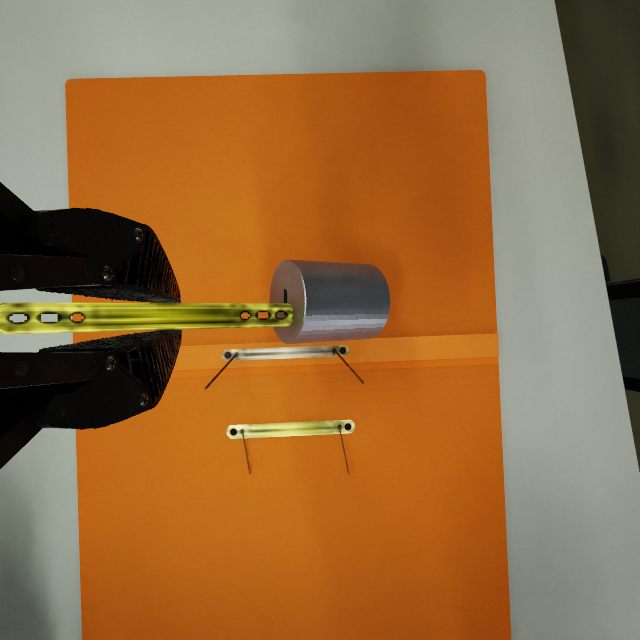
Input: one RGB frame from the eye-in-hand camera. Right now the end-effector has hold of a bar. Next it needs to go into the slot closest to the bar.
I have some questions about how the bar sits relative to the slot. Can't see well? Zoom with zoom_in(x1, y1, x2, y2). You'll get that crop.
zoom_in(200, 240, 330, 370)
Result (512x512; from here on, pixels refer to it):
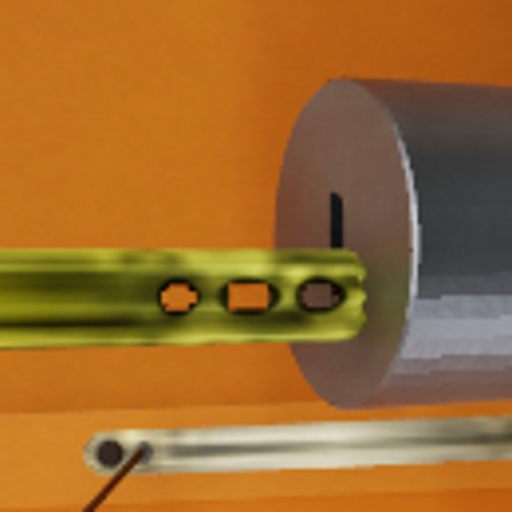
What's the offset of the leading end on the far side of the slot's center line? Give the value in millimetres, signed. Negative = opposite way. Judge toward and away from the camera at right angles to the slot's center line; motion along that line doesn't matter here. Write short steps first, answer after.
Leading end at (363, 295), slot at (336, 244)
Gap along the axis ≈ 0.6 mm
Pushed straight in, it lands at (367, 295)
Its miss has a component of 29.5 px closer to the camera
Scale that way ≈ 2.84 px/mm
Offset = 29.5 / 2.84 = 10.4 mm
Final answer: -10.4
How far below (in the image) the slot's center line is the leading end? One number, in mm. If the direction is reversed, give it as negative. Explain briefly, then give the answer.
Leading end at (363, 295), slot at (336, 244)
Gap along the axis ≈ 0.6 mm
Pushed straight in, it lands at (367, 295)
Its miss has a component of 51.3 px down in the image
Scale that way ≈ 6.57 px/mm
Offset = 51.3 / 6.57 = 7.8 mm
Final answer: 7.8
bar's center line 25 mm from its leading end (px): (202, 297)
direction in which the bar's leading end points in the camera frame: [0.88, -0.02, 0.48]
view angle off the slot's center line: 65°
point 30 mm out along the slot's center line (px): (149, 245)
